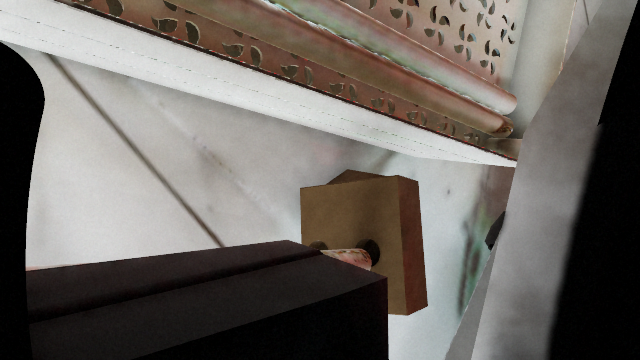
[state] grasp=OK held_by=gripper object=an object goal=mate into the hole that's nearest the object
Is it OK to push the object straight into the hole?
No. Shift the object 4.7 mm toward the top of the picture and 1.5 mm nearer to the camera. Then guide it straight in.
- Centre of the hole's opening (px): (367, 252)
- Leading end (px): (359, 262)
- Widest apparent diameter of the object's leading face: 28 px
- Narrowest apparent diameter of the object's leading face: 24 px
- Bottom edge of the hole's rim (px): (368, 267)
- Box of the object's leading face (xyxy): [347, 248, 371, 276]
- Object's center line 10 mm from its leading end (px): (350, 263)
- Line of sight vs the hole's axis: 27 degrees
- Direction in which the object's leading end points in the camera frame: [0.54, 0.12, 0.83]
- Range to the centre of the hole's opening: 22.5 cm
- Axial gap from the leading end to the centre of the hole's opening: 7.5 mm
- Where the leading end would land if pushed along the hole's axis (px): (365, 261)
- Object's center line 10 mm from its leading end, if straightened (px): (350, 263)
